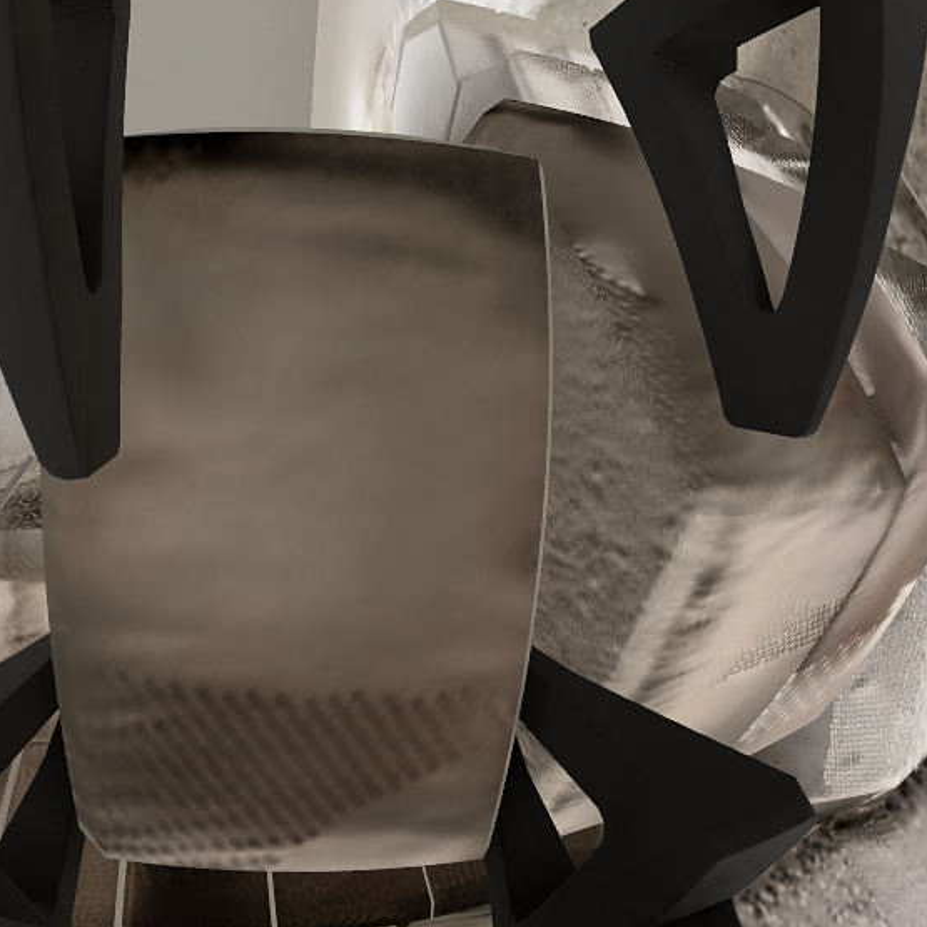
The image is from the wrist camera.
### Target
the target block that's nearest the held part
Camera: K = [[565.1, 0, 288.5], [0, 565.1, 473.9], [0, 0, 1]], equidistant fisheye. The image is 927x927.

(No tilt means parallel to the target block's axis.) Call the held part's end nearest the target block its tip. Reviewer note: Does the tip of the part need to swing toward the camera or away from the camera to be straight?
The tip needs to swing 4° away from the camera.
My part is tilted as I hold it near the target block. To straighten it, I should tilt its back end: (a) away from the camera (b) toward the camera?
b
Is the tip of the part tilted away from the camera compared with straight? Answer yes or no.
no
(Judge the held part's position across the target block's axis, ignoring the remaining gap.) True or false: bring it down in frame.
True
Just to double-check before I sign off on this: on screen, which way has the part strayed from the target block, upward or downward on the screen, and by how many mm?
Upward, 1 mm
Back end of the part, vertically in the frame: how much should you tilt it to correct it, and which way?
4°, down
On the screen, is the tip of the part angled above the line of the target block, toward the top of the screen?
No
